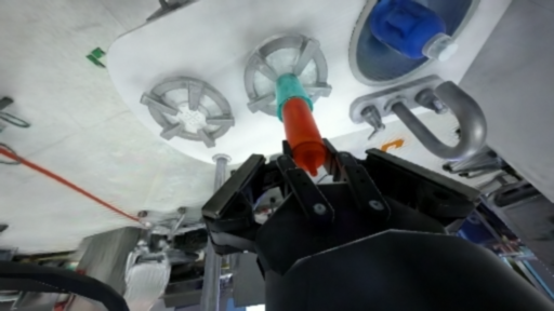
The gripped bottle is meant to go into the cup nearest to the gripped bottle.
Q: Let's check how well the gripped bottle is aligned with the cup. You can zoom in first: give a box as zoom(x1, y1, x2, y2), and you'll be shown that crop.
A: zoom(210, 60, 370, 220)
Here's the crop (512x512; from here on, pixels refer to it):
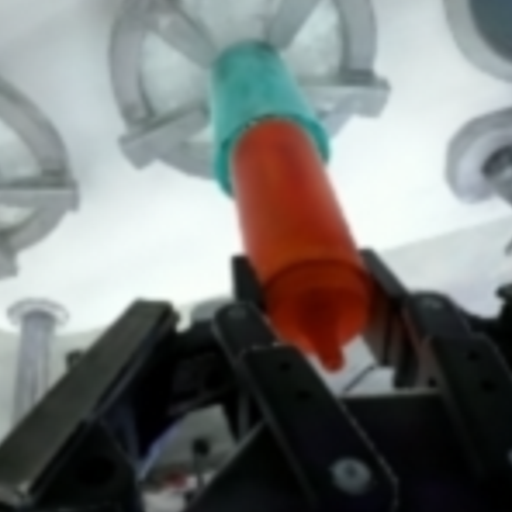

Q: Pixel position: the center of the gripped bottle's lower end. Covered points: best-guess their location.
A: (272, 160)

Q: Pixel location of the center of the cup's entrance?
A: (272, 164)

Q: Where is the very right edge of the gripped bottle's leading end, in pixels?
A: (316, 145)

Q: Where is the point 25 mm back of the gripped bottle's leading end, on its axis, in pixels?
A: (281, 190)

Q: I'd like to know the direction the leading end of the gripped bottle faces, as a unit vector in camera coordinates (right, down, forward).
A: [-0.05, -0.66, 0.75]

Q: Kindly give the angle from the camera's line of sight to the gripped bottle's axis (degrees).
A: 28 degrees

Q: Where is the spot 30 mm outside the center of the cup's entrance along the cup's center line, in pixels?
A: (286, 214)

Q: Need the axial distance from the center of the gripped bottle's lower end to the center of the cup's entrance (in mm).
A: 4.0 mm

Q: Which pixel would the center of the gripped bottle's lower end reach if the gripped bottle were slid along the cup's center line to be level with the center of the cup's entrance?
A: (270, 153)

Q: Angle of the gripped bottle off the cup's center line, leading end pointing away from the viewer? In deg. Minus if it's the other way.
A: 12

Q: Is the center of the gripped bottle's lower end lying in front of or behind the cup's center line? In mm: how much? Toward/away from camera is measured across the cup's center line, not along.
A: in front, 5.6 mm

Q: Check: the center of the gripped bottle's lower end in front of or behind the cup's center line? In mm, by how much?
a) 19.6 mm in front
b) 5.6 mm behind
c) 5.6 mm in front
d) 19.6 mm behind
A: c
